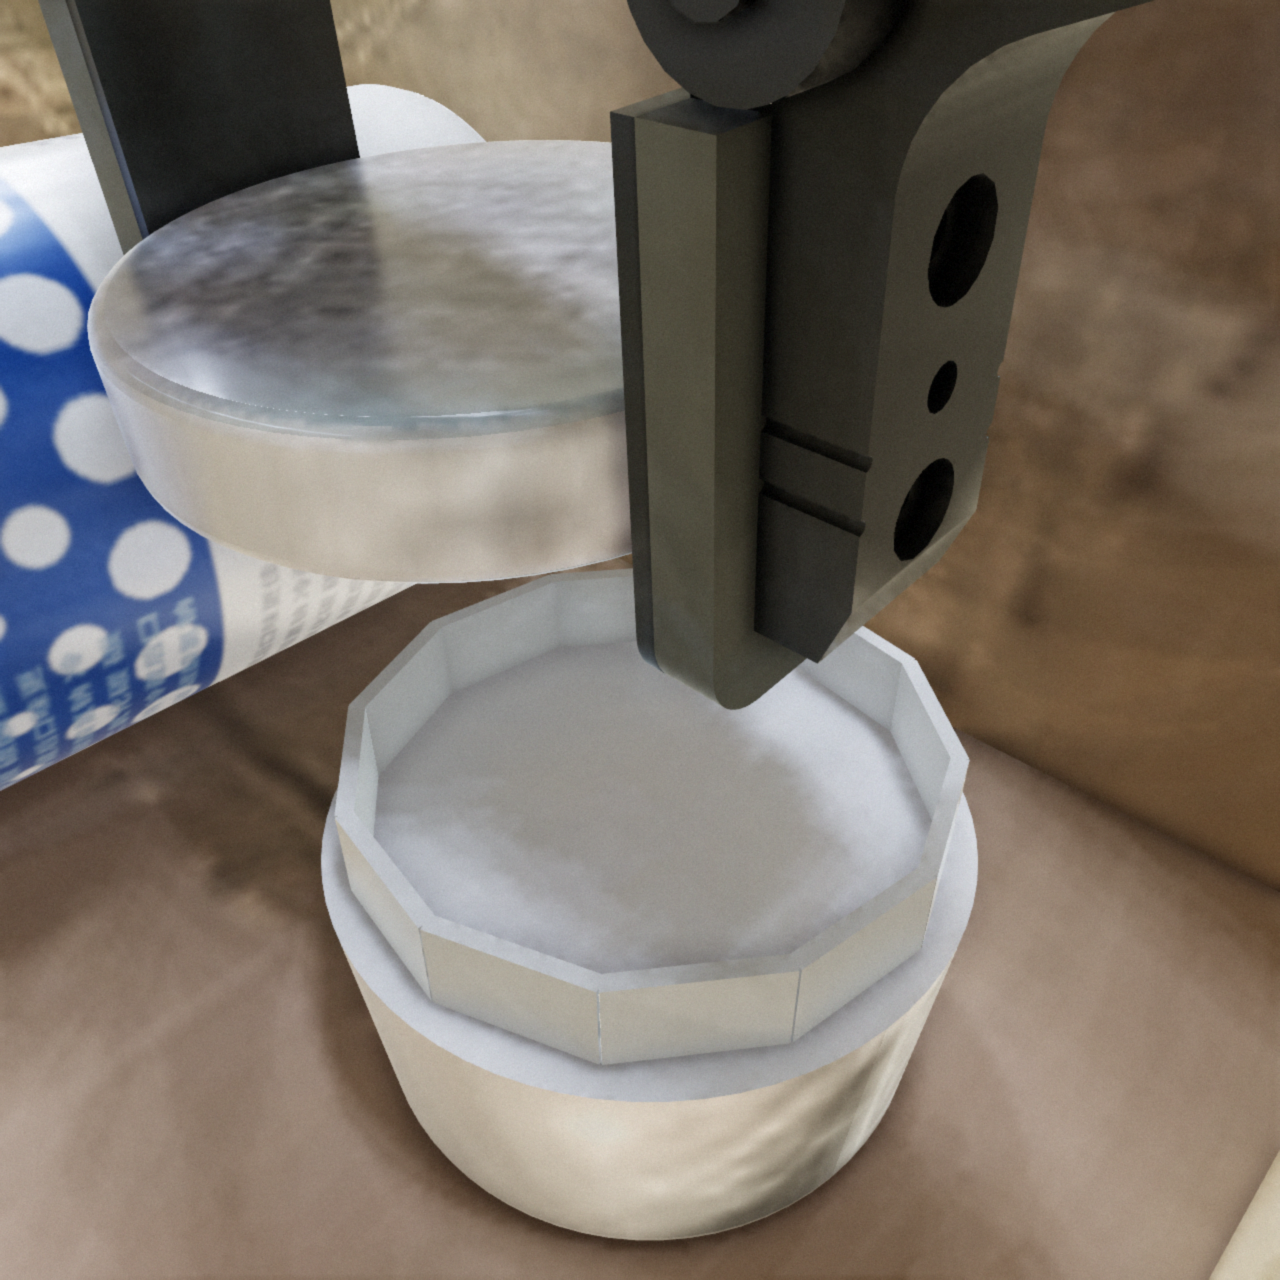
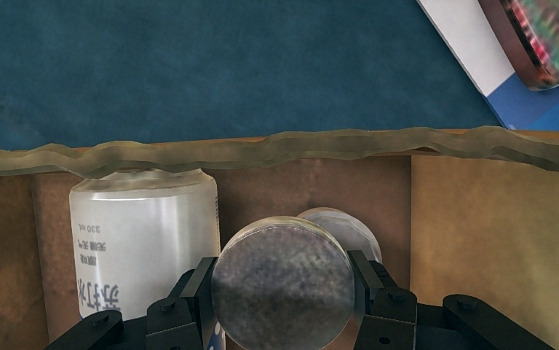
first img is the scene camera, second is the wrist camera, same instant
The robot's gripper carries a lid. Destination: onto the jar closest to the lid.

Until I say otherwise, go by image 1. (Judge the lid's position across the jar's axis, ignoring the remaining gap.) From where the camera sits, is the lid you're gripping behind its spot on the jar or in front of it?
Behind
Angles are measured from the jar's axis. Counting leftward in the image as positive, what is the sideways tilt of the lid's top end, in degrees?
2°
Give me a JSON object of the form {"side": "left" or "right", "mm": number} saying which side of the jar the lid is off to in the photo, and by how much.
{"side": "left", "mm": 11.5}
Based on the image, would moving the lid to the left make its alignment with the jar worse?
Yes
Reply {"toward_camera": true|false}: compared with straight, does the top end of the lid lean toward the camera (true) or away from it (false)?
{"toward_camera": true}
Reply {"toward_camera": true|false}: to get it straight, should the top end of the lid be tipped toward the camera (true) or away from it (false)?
{"toward_camera": false}
